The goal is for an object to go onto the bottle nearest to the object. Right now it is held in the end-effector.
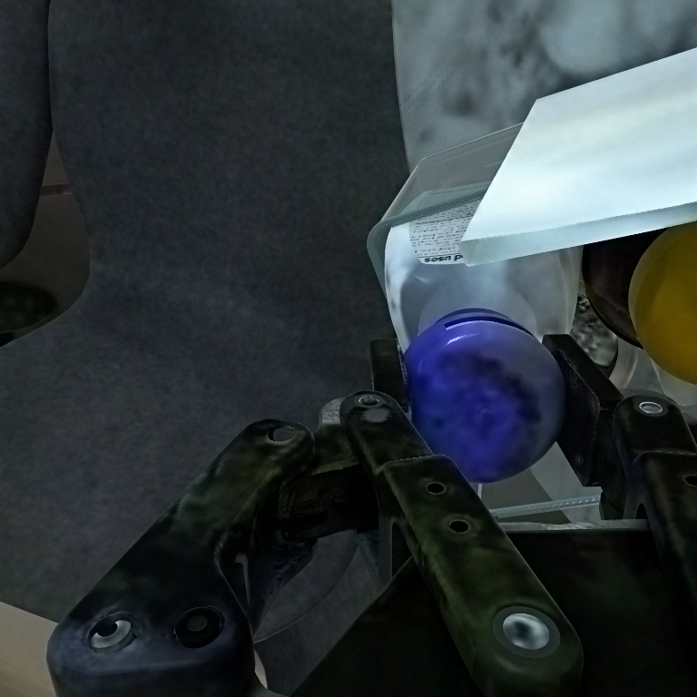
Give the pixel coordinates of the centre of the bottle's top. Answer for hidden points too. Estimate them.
(474, 358)
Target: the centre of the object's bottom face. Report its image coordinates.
(472, 389)
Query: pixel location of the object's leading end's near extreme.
(475, 311)
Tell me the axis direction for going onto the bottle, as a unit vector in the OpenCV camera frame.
[0.21, -0.46, 0.86]
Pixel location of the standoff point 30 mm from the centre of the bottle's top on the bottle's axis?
(469, 419)
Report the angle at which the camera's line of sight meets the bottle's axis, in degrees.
29°
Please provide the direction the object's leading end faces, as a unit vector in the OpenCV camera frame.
[0.00, -0.29, 0.96]
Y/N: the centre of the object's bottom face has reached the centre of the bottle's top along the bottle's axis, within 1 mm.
No
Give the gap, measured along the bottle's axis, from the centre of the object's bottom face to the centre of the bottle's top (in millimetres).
16.6 mm
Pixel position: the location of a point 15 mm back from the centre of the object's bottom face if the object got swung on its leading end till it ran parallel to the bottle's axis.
(469, 422)
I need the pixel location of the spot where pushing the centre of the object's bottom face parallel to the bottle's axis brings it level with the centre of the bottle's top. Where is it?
(475, 357)
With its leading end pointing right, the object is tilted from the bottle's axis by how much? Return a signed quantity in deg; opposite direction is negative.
-12
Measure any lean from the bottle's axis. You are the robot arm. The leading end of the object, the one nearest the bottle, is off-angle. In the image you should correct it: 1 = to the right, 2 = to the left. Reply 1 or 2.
1
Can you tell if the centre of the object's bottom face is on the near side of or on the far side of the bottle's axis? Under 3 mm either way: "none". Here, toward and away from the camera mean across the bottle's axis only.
none
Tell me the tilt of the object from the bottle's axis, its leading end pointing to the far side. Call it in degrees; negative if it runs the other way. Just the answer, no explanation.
11
